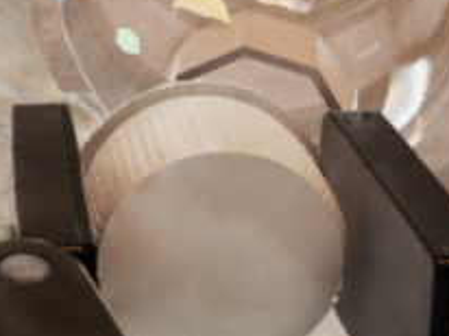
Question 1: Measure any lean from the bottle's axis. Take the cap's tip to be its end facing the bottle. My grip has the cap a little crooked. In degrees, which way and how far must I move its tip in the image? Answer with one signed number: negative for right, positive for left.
-13°

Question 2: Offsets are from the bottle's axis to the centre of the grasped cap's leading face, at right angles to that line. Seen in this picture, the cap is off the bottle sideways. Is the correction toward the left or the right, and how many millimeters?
Toward the right, 6 mm

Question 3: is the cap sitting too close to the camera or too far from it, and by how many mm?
too far from the camera, 3 mm

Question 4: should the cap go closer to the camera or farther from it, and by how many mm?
closer to the camera, 3 mm

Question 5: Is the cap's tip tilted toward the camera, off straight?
No.

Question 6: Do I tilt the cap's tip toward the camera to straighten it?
Yes.

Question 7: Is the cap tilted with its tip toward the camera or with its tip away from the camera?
It's tilted 5° with its tip away from the camera.
